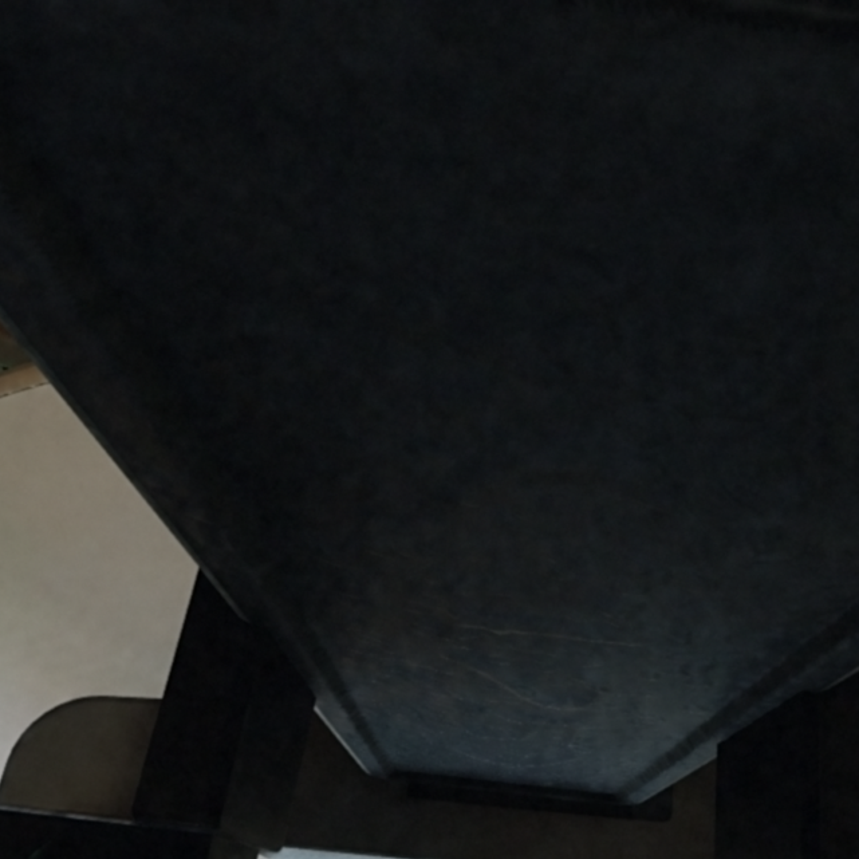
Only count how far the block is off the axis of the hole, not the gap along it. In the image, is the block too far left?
Yes

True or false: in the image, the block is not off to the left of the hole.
False

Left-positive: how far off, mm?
5.4 mm

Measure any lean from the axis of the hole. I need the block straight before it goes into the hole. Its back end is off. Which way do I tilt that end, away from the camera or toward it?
Away from the camera.

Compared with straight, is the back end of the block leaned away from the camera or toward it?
Toward the camera
